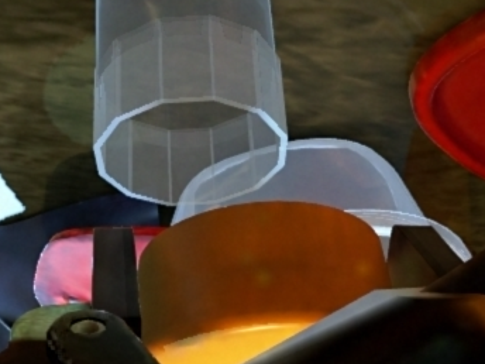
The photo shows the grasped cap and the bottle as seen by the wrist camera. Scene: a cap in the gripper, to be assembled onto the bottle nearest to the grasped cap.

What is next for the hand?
Move the cap 11.9 mm left and 6.9 mm farther from the camera. Then guide it straight on.
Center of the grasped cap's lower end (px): [258, 262]
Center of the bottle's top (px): [191, 155]
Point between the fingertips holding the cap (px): [256, 268]
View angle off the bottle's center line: 56°
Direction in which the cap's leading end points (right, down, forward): [-0.03, -0.89, 0.45]
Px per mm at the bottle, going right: 4.8
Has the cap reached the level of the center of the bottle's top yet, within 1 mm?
No
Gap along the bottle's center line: 29.6 mm
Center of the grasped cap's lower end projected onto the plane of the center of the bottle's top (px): [248, 131]
